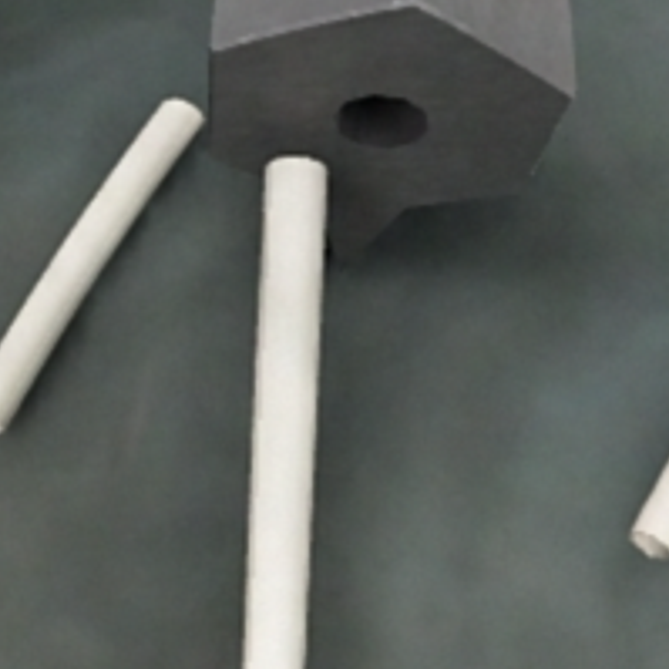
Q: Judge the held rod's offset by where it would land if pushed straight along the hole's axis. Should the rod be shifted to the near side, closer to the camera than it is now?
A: Yes
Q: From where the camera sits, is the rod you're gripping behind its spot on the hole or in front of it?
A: Behind
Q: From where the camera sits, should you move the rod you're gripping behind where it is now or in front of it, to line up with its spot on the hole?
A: In front
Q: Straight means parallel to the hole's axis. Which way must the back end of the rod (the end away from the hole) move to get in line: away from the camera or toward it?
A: Toward it
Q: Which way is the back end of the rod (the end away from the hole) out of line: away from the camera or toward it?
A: Away from the camera
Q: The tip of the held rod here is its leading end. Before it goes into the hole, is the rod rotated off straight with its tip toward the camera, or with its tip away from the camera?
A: It's rotated with its tip toward the camera.
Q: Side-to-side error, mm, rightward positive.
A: -7.3 mm
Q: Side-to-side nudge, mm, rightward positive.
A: 7.3 mm
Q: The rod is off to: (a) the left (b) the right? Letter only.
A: a
